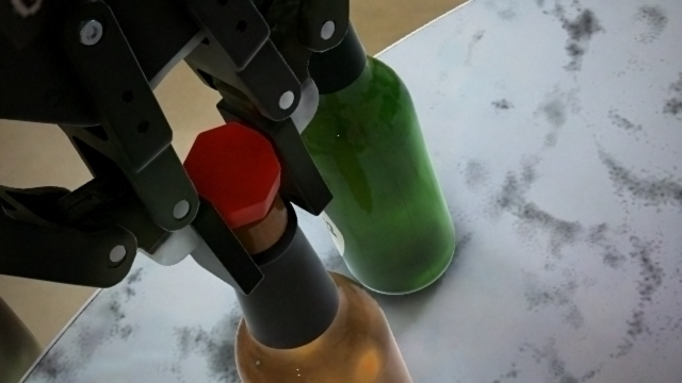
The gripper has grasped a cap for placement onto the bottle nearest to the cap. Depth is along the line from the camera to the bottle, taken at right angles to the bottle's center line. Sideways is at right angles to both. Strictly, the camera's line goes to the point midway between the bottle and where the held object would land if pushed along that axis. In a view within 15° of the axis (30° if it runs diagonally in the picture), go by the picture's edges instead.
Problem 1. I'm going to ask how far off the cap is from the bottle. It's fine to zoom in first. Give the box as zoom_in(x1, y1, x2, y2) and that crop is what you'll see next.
zoom_in(170, 120, 310, 260)
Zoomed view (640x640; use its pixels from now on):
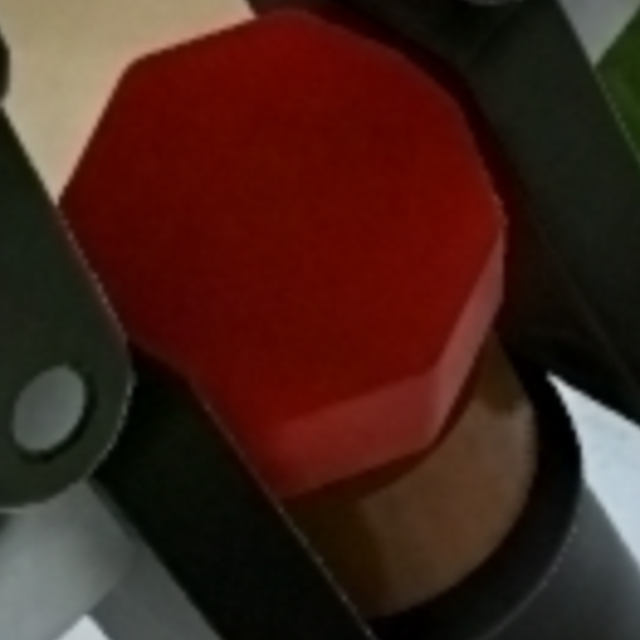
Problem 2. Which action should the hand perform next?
Swing the cap's tail end 8 deg left and 25 deg away from the camera, pivoting on its leading end. Then push it straight on.
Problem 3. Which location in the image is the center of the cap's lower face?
(276, 290)
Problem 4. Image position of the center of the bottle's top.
(316, 368)
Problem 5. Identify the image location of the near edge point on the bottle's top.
(385, 491)
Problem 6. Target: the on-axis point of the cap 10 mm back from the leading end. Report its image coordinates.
(275, 233)
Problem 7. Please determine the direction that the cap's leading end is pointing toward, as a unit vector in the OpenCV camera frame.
[-0.09, 0.30, 0.95]
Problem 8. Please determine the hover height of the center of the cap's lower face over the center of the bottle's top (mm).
8.2 mm
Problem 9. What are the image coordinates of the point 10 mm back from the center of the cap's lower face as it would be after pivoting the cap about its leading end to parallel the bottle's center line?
(218, 186)
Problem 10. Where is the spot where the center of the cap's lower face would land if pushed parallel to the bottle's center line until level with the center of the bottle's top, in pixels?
(322, 372)
